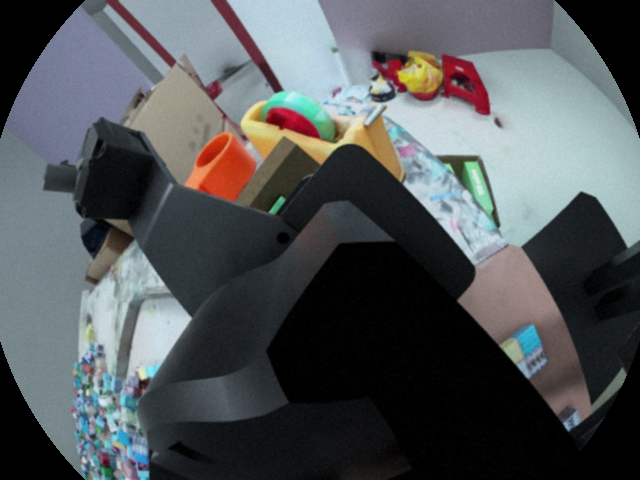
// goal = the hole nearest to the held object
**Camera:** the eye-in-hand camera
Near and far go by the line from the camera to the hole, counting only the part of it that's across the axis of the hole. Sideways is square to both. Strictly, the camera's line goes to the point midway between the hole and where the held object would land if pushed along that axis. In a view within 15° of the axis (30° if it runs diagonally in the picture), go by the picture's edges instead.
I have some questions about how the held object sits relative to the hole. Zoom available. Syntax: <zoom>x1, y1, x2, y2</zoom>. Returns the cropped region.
<zoom>220, 160, 320, 260</zoom>
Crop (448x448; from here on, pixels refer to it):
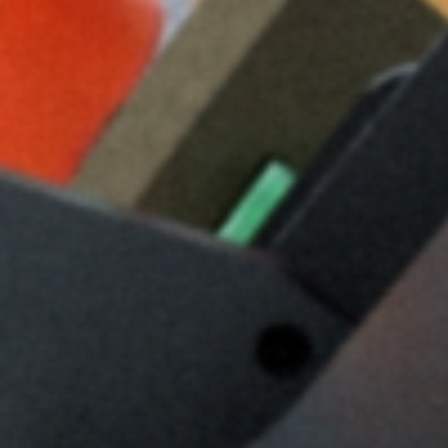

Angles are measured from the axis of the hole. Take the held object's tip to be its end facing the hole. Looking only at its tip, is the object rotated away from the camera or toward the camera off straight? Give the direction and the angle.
Toward the camera, 14°

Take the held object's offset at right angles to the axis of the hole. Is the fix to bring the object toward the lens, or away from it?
Away from the lens, 3.7 mm.

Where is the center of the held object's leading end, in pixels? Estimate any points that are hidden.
[268, 218]

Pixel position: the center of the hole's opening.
[270, 221]

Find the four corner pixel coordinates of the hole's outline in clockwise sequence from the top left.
[267, 151], [344, 194], [274, 283], [193, 250]

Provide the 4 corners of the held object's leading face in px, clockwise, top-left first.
[272, 159], [332, 184], [265, 271], [200, 256]

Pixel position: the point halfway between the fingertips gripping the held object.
[422, 361]

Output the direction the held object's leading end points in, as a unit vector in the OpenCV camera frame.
[-0.68, -0.66, 0.32]

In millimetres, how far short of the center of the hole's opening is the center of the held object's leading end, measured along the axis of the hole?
2.9 mm

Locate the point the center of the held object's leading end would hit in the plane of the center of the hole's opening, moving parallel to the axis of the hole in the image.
[261, 209]

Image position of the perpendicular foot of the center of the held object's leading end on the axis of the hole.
[278, 230]

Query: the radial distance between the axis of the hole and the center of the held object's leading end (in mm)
3.7 mm
